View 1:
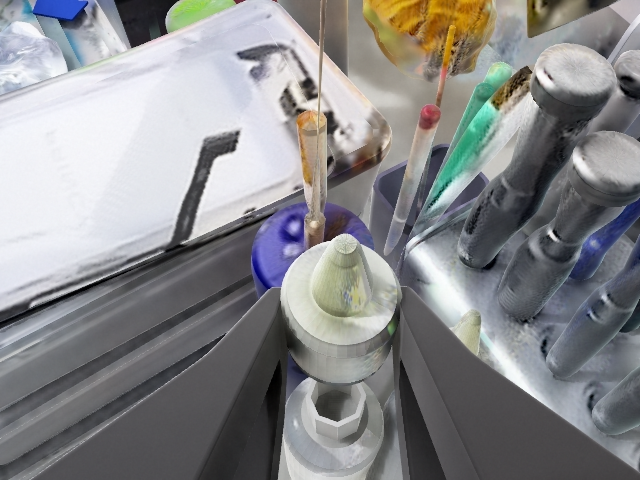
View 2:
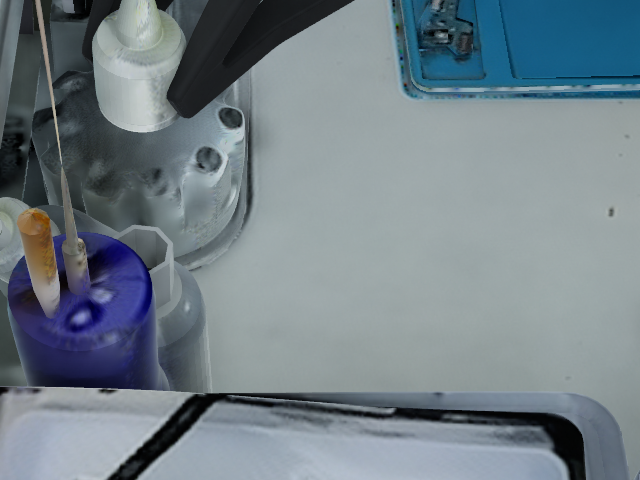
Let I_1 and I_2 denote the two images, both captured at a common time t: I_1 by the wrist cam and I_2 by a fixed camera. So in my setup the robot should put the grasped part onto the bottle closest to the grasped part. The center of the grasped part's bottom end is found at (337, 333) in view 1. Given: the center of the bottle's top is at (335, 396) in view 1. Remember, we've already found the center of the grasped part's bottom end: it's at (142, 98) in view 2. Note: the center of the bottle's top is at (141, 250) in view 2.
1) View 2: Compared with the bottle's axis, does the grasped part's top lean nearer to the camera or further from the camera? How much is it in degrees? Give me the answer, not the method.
1 degree further
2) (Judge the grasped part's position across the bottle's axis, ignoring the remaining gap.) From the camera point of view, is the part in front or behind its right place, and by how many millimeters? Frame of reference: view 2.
Behind, 2.9 mm
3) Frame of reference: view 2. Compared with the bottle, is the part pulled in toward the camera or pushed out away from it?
Pushed out
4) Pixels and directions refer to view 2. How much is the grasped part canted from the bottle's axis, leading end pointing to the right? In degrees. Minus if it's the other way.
-1
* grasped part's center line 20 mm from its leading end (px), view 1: (338, 293)
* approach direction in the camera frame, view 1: [0.01, 0.52, 0.86]
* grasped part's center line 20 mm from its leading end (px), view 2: (141, 40)
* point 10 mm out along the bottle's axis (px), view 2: (140, 228)
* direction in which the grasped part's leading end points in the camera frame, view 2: [-0.07, 0.61, 0.79]
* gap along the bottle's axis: 59.1 mm
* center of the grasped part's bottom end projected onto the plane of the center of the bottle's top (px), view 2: (149, 241)
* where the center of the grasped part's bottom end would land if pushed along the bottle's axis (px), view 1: (335, 408)
